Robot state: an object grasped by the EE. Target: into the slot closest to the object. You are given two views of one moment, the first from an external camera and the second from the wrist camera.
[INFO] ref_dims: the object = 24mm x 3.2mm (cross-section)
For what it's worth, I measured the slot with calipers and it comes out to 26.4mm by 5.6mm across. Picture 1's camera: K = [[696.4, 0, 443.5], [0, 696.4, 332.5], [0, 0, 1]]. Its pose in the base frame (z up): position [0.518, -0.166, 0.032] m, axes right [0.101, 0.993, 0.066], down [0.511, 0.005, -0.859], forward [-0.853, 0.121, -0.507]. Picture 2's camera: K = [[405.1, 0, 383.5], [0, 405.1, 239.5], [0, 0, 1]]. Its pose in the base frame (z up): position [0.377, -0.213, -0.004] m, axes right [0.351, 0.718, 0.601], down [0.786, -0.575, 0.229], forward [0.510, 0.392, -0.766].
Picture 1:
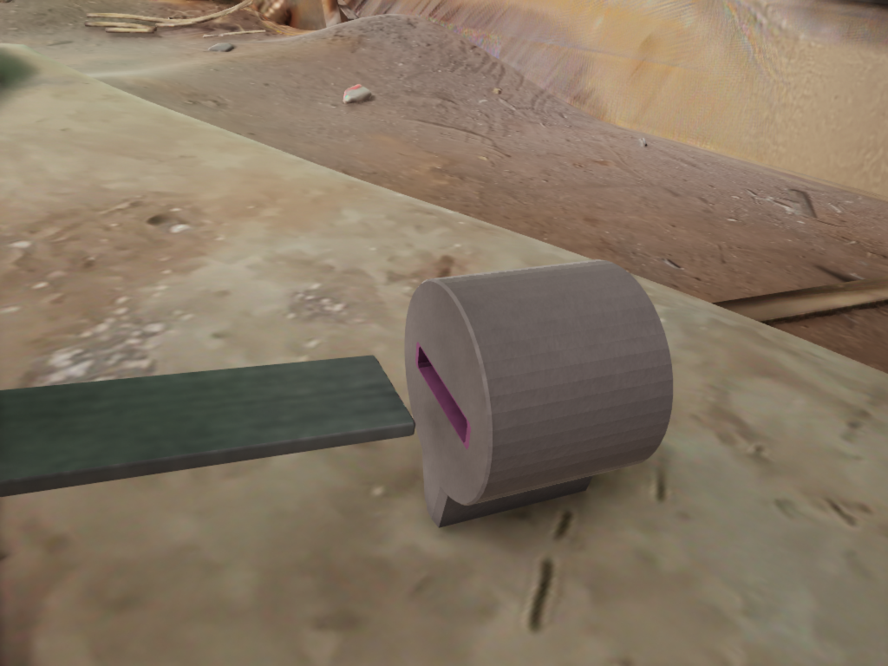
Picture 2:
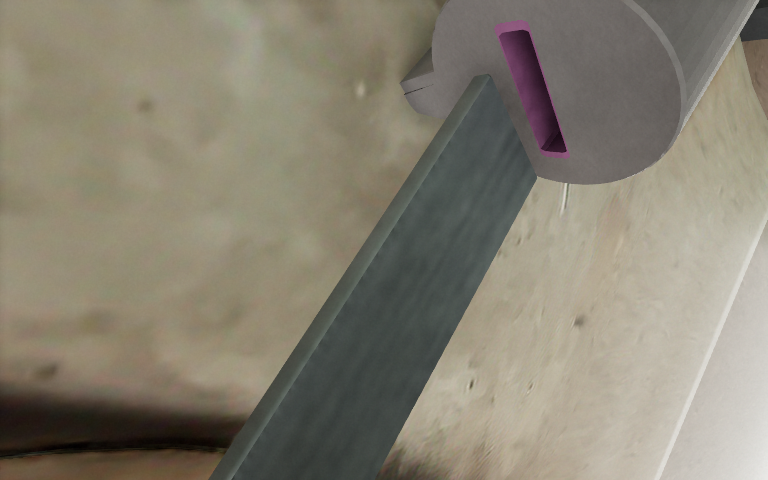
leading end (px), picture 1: [393, 392]
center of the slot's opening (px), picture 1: [440, 391]
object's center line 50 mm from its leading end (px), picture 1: [114, 426]
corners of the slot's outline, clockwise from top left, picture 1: [419, 345], [467, 421], [464, 444], [417, 366]
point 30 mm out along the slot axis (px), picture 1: [290, 418]
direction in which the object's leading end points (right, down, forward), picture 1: [0.90, -0.08, 0.42]
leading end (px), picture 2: [509, 130]
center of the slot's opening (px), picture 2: [535, 98]
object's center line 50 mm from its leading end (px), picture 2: [349, 400]
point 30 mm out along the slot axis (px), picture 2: [441, 225]
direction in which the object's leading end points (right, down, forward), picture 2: [0.52, -0.81, 0.28]
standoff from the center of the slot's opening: 9.5 mm
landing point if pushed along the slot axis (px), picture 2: [537, 92]
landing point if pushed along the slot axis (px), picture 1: [438, 384]
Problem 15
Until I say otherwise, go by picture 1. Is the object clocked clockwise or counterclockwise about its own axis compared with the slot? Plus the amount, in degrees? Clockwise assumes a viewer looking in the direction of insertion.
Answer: counterclockwise, 0.5 deg
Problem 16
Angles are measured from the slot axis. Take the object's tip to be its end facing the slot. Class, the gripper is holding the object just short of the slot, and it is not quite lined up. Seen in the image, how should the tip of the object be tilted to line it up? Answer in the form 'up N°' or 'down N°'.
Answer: up 2.8°
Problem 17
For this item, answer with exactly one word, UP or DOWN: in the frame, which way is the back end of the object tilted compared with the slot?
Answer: UP
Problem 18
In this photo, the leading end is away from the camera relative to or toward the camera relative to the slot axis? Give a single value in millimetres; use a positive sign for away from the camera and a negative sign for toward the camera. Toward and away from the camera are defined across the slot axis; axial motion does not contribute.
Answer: 0.5
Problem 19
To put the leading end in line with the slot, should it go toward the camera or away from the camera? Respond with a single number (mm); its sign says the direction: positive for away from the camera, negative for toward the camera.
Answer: -0.5
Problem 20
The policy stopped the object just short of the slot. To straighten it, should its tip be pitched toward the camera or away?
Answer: Its tip should be pitched toward the camera.
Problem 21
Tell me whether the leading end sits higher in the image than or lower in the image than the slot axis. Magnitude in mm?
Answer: higher, 1.5 mm
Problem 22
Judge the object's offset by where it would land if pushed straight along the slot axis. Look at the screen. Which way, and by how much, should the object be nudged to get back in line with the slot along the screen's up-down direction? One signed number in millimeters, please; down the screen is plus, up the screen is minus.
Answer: +1.5 mm
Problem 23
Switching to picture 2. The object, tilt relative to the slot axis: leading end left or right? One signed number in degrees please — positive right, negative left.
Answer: -5.0
